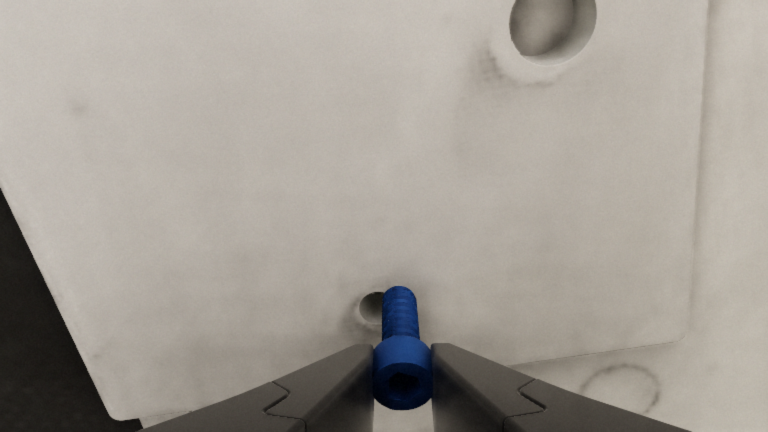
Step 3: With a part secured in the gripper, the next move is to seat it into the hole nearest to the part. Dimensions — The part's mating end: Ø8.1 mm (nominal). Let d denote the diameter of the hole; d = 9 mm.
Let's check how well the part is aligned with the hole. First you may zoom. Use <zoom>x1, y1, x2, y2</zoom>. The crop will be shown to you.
<zoom>310, 260, 470, 420</zoom>
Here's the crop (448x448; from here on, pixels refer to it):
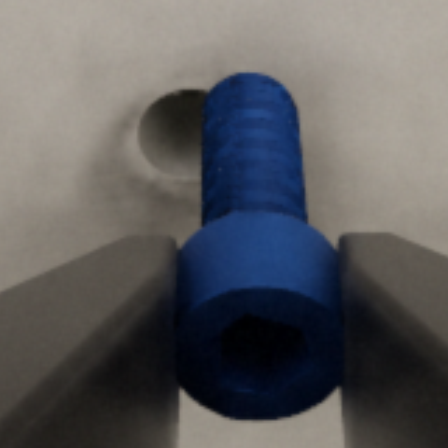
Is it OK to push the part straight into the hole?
No. Swing the part's rear end 4 deg closer to the camera, pivoting on its leading end. Shift the part 5.1 mm left and 3.1 mm farther from the camera. Then guide it straight in.
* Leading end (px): [249, 112]
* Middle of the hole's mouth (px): [191, 136]
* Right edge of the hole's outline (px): [243, 134]
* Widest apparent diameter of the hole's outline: 103 px
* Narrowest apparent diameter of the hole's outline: 88 px
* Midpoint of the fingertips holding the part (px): [273, 280]
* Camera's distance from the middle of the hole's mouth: 13.5 cm
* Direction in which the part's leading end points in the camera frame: [0.00, -0.46, 0.89]
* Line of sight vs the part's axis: 36 deg
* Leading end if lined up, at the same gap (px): [191, 145]
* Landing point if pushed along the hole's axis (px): [248, 102]
